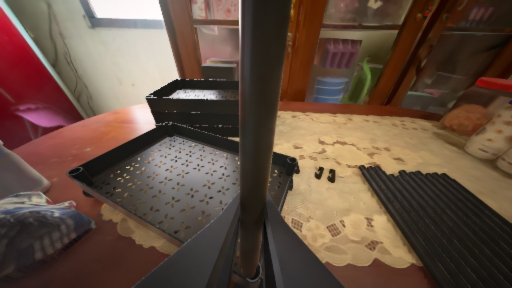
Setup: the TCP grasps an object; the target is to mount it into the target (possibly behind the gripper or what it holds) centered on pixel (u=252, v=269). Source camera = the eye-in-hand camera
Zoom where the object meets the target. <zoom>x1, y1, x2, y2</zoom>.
<zoom>190, 188, 290, 288</zoom>
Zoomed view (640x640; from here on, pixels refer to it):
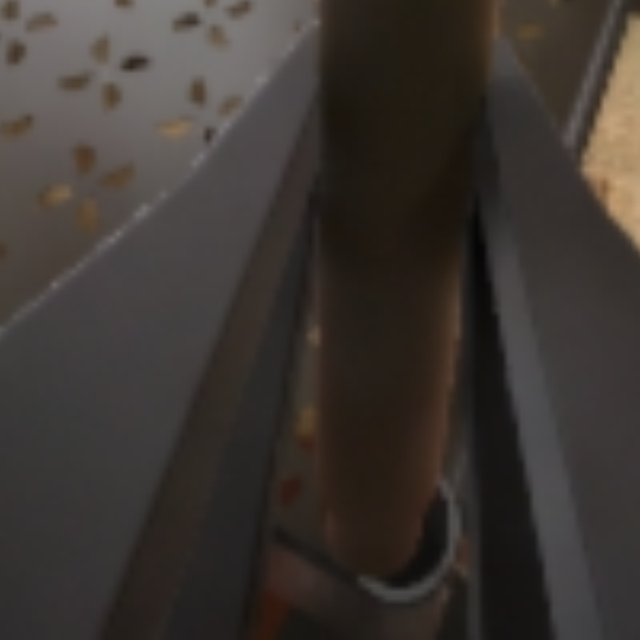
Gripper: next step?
Tilt the object's rear end 6° down in the image, pivoting on its bottom. Move the object 3.8 mm right and 0.8 mm up in the image. Then guide it straight in.
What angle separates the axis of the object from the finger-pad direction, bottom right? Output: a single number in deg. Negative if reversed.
0
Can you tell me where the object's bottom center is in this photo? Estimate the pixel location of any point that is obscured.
(374,522)
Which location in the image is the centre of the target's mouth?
(400,523)
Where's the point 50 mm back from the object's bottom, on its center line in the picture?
(386,326)
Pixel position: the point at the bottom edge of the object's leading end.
(372,582)
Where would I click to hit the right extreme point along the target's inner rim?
(448,524)
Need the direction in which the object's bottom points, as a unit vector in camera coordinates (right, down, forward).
[-0.05, 0.87, 0.50]
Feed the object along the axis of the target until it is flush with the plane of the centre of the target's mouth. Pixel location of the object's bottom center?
(373,530)
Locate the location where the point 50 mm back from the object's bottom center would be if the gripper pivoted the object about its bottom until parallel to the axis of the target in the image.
(376,374)
